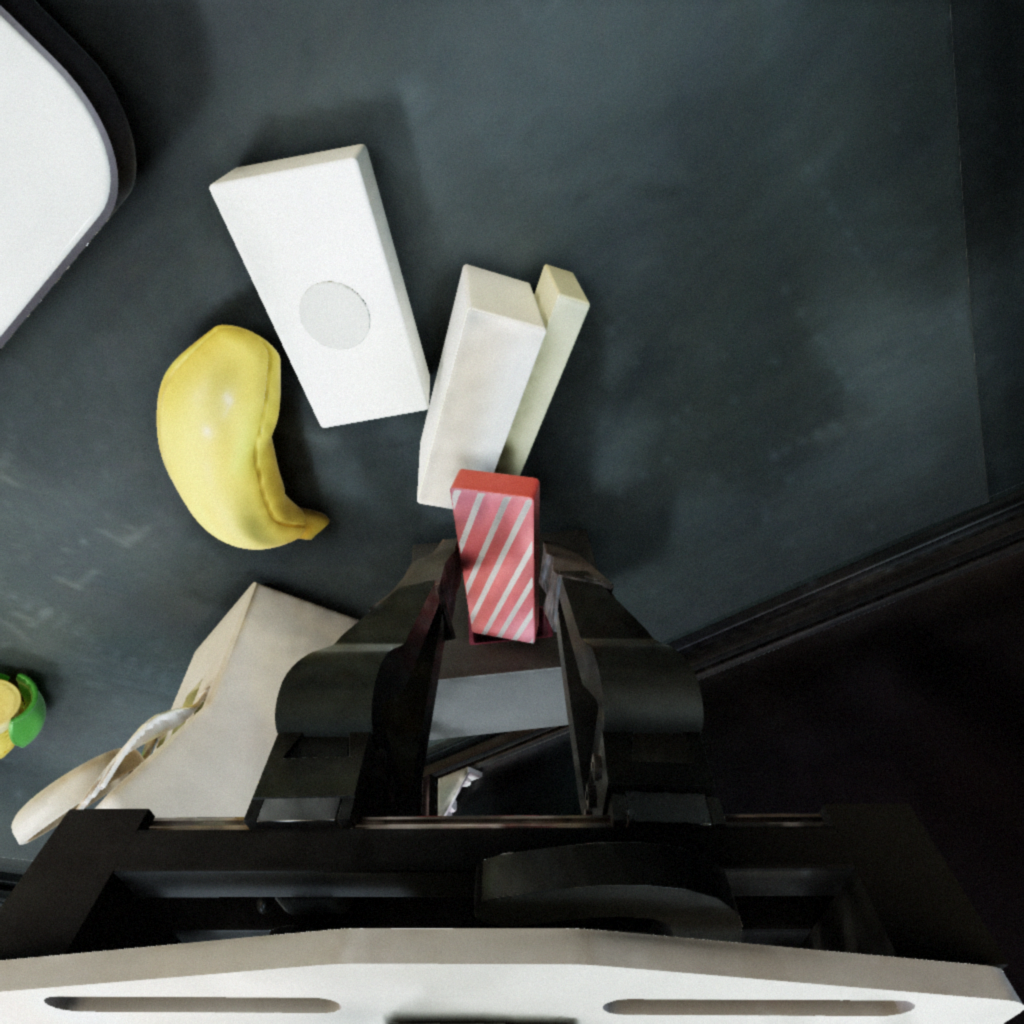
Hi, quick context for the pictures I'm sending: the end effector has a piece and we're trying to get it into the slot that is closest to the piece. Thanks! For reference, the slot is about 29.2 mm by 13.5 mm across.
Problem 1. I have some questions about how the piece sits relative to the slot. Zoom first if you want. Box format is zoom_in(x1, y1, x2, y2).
zoom_in(370, 480, 630, 740)
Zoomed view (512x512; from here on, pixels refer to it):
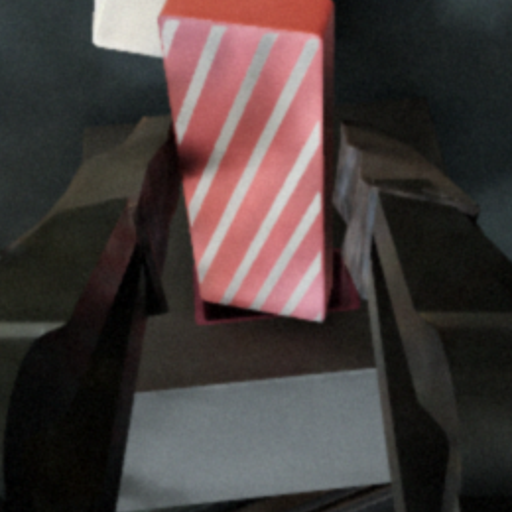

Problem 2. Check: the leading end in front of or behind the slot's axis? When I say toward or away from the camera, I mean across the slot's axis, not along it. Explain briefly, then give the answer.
Leading end at [267, 292], slot at [275, 285]
Gap along the axis ≈ 2.1 mm
Pushed straight in, it lands at [267, 298]
Its miss has a component of 13.1 px toward the viewer
Scale that way ≈ 4.21 px/mm
Offset = 13.1 / 4.21 = 3.1 mm
=> In front

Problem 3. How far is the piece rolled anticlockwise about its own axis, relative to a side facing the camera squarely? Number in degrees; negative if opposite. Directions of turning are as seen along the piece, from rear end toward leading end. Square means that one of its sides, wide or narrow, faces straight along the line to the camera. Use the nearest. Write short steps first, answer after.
Across its leading end, its midline runs from [206, 281] to [328, 303]
Square to the camera, that would run from [204, 297] to [329, 287]
So it's rolled about 17° clockwise
=> -17

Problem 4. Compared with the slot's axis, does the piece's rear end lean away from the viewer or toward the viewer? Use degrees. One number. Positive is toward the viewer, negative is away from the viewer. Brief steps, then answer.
Leading end at [267, 292]
50 mm back along its center line: [254, 121]
If it were straight, that would be at [255, 116]
The difference has a component of 4.7 px toward the viewer
At about 4.38 px/mm, that's 4.7 / 4.38 = 1.1 mm
Its rear end leans asin(1.1 / 50) = 1° that way, so its leading end points away from the viewer
=> 1

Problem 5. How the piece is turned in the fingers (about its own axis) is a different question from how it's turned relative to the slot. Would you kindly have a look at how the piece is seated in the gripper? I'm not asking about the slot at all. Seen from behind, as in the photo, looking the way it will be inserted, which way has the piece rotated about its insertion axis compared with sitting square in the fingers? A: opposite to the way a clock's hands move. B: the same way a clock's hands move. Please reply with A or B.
B

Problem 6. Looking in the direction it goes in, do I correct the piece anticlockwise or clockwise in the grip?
anticlockwise

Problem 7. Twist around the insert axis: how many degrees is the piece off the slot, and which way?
19°, clockwise

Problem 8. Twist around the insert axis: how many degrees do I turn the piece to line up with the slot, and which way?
19°, counterclockwise

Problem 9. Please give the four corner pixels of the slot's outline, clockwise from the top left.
[201, 264], [342, 250], [351, 306], [204, 321]

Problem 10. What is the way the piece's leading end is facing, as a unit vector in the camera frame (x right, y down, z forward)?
[0.03, 0.72, 0.70]
